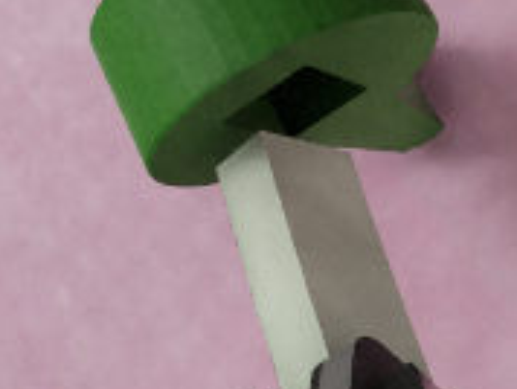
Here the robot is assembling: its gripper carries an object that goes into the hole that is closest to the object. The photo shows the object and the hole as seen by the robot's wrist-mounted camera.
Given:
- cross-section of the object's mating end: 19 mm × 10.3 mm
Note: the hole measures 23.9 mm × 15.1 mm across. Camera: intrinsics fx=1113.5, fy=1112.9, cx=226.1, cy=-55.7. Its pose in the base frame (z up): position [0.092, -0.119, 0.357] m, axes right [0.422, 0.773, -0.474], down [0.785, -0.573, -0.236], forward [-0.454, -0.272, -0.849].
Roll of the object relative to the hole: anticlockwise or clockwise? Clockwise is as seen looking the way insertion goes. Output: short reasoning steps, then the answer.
Across its leading end, its midline runs from (262, 178) to (306, 141)
Matched to the hole, that would run from (257, 176) to (311, 143)
So it's rolled about 14° anticlockwise
Final answer: Anticlockwise
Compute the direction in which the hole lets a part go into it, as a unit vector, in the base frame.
[-1.00, 0.00, 0.00]
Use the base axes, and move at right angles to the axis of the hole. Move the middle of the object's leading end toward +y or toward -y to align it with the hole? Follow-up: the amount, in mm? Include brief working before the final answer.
Move to the right ≈ 5.4 mm, along [0.00, 0.94, -0.33]
Move away from the viewer ≈ -3.7 mm, along [0.00, -0.33, -0.94]
y: 5.4 × 0.94 + -3.7 × -0.33 = 6.3 mm
Final answer: +y, 6.3 mm
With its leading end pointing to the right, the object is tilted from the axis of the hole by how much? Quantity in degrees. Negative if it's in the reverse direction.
6
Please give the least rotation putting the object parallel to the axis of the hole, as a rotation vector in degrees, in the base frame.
[0, 14, 2]
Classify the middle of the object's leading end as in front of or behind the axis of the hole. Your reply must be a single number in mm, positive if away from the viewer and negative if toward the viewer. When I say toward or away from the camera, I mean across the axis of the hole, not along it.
3.7
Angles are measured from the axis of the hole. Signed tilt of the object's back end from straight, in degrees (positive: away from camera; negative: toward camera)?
-12°
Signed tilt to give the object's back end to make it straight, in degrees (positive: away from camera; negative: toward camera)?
+12°
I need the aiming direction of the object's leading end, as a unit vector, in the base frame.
[-0.97, 0.03, -0.24]
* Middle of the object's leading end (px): (284, 160)
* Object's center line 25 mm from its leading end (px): (343, 321)
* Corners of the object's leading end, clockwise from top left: (215, 168), (259, 130), (350, 151), (306, 187)
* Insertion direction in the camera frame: [-0.42, -0.78, 0.45]
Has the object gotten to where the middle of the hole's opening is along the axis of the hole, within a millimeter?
No
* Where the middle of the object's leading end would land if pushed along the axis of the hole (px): (268, 129)
